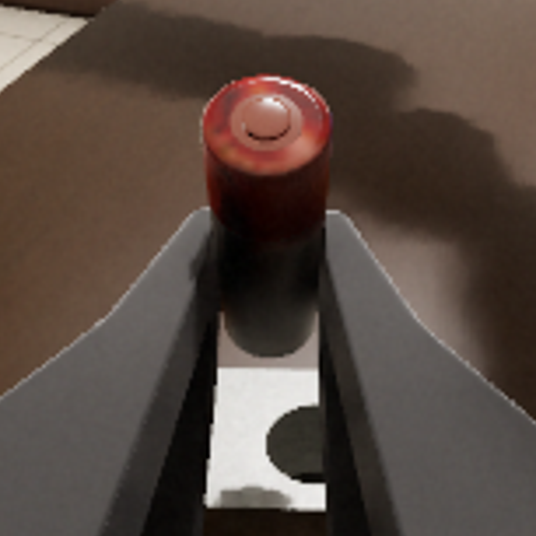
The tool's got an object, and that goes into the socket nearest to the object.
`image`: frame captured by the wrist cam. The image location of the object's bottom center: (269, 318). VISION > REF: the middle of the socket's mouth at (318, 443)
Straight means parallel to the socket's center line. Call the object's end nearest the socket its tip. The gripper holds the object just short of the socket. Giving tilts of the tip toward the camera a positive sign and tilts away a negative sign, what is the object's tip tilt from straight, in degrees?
-20.9°
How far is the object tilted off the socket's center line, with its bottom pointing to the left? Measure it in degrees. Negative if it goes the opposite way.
1.1
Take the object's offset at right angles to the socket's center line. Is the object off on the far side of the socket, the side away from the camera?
Yes
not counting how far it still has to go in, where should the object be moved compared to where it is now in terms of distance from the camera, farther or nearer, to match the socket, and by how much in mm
nearer, 3.0 mm
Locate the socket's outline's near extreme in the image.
(319, 485)
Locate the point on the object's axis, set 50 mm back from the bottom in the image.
(266, 116)
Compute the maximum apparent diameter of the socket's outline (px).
107 px
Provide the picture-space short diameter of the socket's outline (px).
81 px
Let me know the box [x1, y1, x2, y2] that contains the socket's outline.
[264, 403, 371, 484]
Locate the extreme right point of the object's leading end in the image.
(316, 318)
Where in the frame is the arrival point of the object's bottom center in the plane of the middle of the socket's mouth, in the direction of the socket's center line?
(273, 430)
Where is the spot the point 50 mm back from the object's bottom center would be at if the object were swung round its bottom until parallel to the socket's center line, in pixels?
(261, 18)
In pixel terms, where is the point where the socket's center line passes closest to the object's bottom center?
(321, 331)
